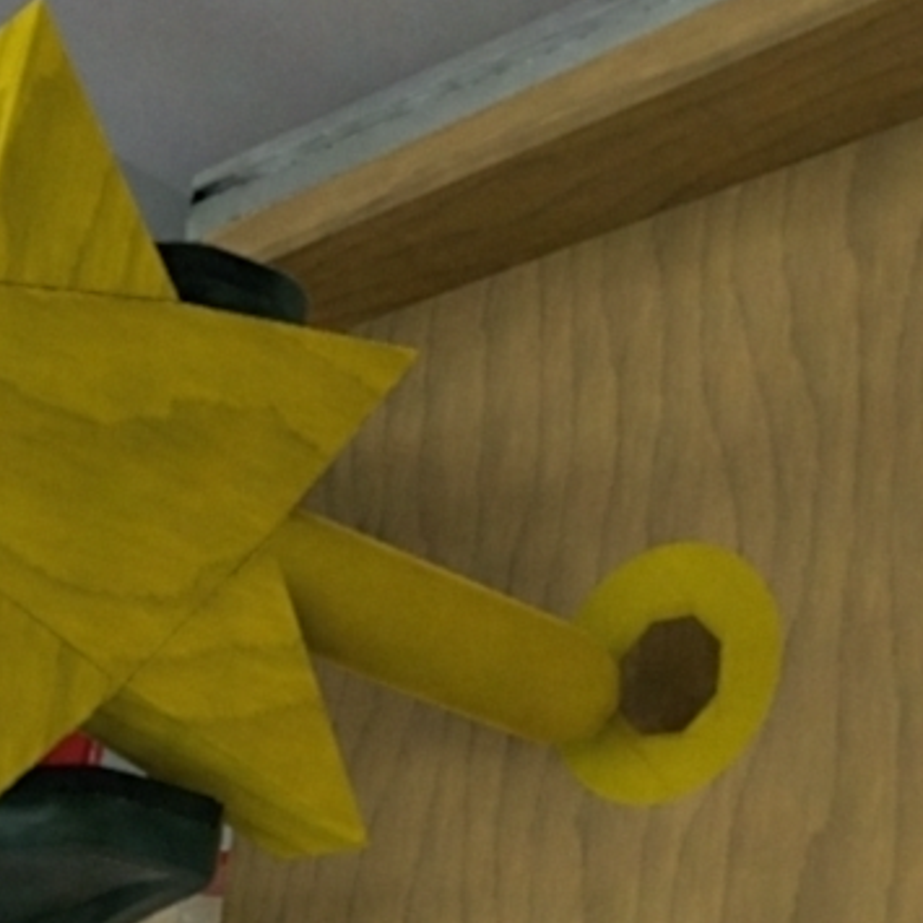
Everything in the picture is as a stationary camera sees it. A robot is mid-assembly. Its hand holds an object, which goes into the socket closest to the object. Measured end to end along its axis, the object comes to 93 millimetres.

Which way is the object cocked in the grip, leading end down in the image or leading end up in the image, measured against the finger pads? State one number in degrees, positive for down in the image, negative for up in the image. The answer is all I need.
0

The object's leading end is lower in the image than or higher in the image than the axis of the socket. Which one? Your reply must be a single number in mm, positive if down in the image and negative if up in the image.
+4.7

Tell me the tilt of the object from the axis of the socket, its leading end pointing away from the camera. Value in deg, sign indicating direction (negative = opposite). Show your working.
If it were straight, the object would be seen about 42° from end-on
It's seen about 46° from end-on
Its tail end leans 46 - 42 = 4° farther from the camera, so its leading end points closer to the camera
Answer: -4

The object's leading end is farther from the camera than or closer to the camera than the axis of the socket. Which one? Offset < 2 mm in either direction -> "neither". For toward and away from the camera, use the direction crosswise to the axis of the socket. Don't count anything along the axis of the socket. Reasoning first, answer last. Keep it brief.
Leading end at (586, 696), socket at (659, 672)
Gap along the axis ≈ 2.2 mm
Pushed straight in, it lands at (602, 703)
Its miss has a component of 37.3 px farther from the camera
Scale that way ≈ 8.72 px/mm
Offset = 37.3 / 8.72 = 4.3 mm
Answer: farther

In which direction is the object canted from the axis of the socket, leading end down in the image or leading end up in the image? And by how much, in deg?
up, 2 deg

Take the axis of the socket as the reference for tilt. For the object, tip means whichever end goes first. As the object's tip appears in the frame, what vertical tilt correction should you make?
Tip tilted down
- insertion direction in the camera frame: [0.76, 0.29, 0.58]
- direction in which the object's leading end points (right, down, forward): [0.81, 0.28, 0.52]
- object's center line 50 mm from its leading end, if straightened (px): (163, 502)
